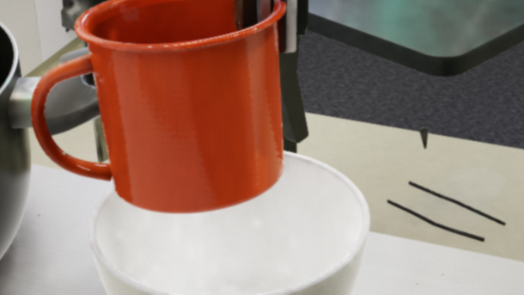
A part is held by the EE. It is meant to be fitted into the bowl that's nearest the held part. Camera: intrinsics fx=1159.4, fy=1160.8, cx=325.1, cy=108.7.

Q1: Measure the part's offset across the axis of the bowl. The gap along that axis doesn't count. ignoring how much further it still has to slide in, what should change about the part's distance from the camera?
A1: make it closer
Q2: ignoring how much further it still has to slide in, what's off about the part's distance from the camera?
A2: it's too far
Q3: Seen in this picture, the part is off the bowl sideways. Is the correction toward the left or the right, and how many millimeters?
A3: Toward the right, 13 mm
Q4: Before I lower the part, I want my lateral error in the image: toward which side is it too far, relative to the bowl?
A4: The left.
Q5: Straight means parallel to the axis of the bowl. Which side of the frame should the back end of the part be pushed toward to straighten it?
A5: Right
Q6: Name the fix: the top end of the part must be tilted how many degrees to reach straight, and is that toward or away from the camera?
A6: 6.3 degrees toward the camera
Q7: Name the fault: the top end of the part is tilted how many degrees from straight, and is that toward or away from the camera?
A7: 6.3 degrees away from the camera
